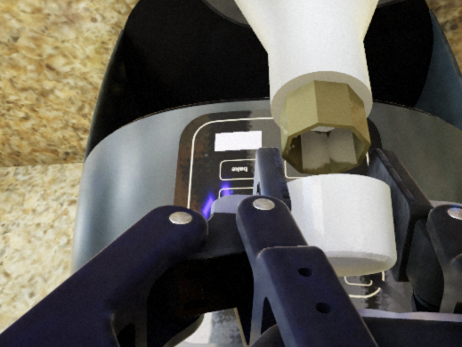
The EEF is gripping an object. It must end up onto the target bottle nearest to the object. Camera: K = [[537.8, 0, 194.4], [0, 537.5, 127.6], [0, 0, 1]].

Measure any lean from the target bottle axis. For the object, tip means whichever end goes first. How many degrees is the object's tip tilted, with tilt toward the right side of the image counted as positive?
2°

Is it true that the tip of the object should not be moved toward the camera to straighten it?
Yes

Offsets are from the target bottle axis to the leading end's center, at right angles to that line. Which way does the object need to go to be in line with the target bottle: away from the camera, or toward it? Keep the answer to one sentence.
It needs to go toward the camera.

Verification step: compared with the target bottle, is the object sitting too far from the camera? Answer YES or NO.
YES

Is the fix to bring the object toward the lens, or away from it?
Toward the lens, 2.7 mm.
